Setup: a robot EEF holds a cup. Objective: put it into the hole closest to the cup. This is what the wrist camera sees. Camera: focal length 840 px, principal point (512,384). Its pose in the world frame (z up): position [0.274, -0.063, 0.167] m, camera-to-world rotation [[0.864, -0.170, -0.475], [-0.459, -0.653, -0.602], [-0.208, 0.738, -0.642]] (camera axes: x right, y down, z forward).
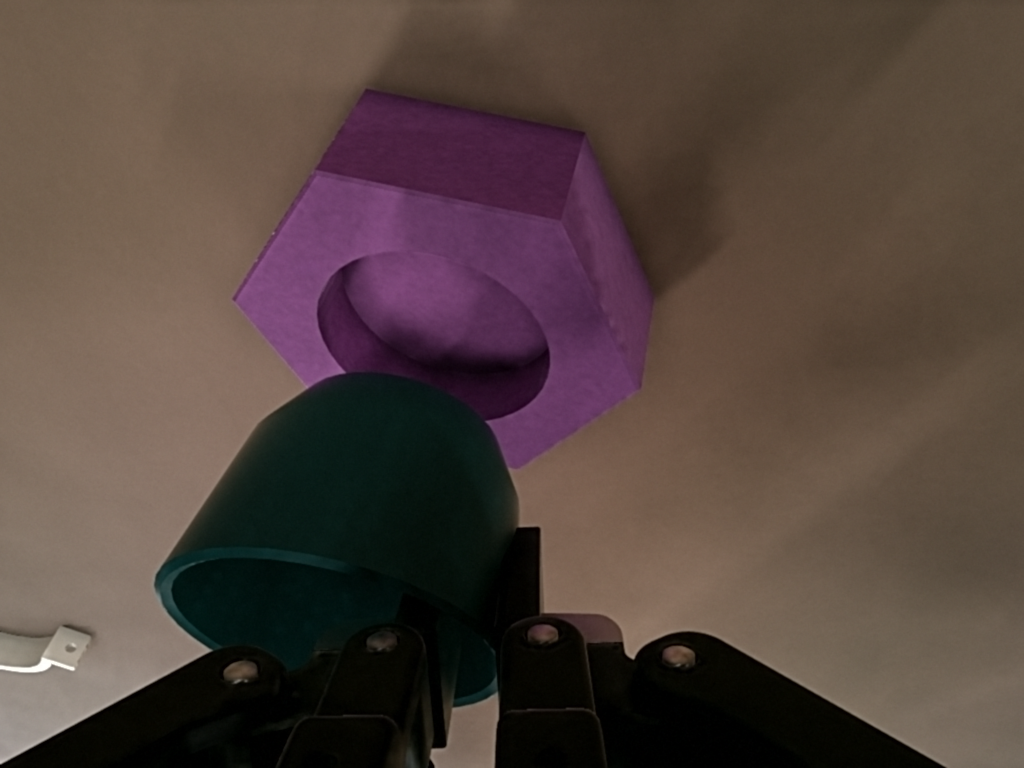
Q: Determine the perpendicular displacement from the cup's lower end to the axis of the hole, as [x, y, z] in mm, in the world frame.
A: [-5.2, -4.3, 0.0]
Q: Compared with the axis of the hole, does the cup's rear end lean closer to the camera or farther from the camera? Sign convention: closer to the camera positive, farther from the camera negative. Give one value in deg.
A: -1
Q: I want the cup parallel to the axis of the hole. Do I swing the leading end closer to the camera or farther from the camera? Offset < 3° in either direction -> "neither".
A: neither
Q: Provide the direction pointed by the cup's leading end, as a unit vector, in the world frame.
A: [-0.01, 0.05, -1.00]
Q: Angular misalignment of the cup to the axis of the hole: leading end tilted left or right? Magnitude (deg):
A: Left, 2°
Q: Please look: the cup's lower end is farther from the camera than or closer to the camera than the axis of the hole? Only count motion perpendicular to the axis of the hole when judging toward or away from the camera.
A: Closer
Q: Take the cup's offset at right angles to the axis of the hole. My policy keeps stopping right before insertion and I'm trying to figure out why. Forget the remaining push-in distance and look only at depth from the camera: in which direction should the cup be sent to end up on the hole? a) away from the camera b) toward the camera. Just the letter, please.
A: a
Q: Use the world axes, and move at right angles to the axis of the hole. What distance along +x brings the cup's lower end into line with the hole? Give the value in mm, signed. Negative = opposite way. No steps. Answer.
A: -5.2
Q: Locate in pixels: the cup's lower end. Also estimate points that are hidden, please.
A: (398,440)
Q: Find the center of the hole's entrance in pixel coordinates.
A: (432,345)
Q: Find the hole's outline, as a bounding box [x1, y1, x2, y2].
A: [316, 251, 549, 421]
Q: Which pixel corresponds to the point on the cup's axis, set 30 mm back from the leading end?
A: (357,568)
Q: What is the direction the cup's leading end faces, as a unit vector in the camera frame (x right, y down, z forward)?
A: [0.17, -0.76, 0.62]
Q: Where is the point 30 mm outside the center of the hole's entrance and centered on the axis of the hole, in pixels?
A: (395,441)
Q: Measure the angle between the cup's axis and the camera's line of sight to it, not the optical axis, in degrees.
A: 57°
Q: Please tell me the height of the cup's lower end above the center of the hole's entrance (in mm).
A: 33.8 mm
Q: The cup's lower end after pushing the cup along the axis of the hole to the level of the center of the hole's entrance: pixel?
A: (440,328)
